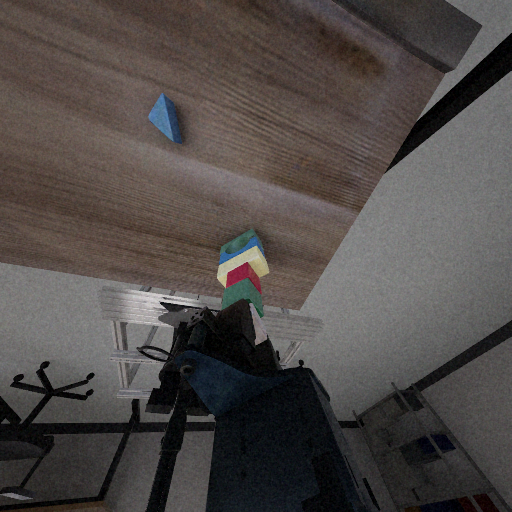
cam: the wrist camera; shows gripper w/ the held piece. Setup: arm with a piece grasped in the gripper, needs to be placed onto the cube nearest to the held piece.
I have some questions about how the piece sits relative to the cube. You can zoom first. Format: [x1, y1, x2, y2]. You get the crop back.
[190, 270, 290, 370]
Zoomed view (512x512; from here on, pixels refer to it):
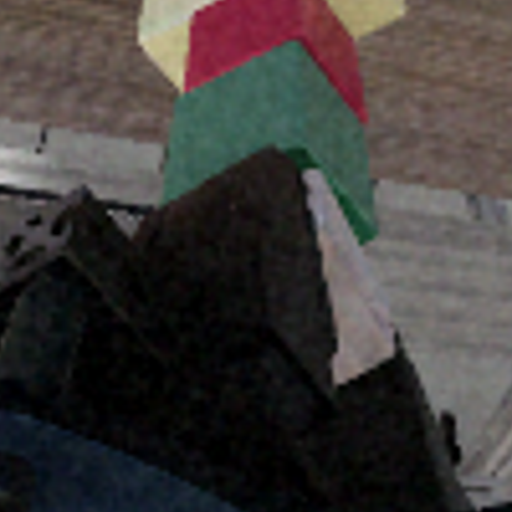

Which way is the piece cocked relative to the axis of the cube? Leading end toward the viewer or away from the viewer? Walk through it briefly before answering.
If it were straight, the piece would be seen about 52° from end-on
It's seen about 38° from end-on
Its back end leans 52 - 38 = 14° toward the viewer, so its leading end points away from the viewer
So: away

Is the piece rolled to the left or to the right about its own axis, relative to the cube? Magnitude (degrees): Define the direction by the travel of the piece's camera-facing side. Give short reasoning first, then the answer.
Across its leading end, its midline runs from [190, 303] to [353, 230]
Matched to the cube, that would run from [195, 309] to [349, 223]
So it's rolled about 6° to the right
So: right, 6 degrees

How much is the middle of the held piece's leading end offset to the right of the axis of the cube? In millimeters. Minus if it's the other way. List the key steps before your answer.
Leading end at [272, 266], cube at [272, 225]
Gap along the axis ≈ 8.4 mm
Pushed straight on, it lands at [271, 226]
Its miss has a component of 1.4 px to the left
Scale that way ≈ 5.64 px/mm
Offset = 1.4 / 5.64 = 0.2 mm
So: -0.2

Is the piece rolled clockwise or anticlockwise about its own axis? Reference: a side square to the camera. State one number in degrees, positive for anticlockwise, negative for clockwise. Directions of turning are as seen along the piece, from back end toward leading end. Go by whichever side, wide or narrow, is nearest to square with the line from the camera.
24

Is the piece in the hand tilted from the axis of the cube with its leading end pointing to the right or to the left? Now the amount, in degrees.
0 degrees
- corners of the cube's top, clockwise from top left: [153, 211], [303, 140], [384, 239], [245, 300]
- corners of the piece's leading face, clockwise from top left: [150, 238], [318, 163], [387, 293], [229, 364]
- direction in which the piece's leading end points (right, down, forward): [-0.10, -0.28, 0.95]
